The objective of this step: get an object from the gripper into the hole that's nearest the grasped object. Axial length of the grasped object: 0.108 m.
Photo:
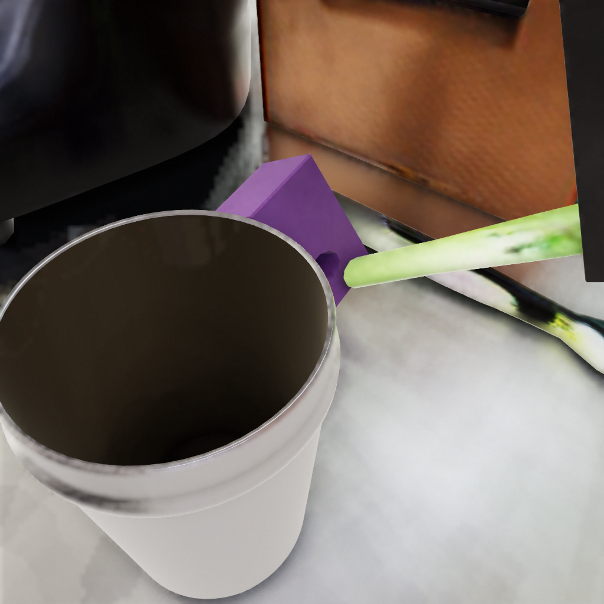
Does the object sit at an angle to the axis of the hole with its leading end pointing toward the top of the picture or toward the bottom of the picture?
down
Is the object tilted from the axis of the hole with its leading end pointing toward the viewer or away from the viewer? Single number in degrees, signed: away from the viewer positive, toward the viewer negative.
-6.0
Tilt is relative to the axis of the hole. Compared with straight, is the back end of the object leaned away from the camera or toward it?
Away from the camera
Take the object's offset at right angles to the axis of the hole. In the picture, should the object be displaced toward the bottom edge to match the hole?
No
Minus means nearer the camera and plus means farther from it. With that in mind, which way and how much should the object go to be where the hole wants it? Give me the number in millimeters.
-6.6 mm
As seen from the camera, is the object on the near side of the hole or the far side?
far
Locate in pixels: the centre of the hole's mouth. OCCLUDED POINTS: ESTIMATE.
(325, 267)
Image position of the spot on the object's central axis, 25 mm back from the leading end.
(424, 259)
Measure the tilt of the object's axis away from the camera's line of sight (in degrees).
52.7°
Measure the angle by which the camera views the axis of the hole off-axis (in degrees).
43.5°
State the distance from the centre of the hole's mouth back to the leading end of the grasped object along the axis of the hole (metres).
0.0038 m
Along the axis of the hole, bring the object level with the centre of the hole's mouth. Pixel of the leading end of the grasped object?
(341, 273)
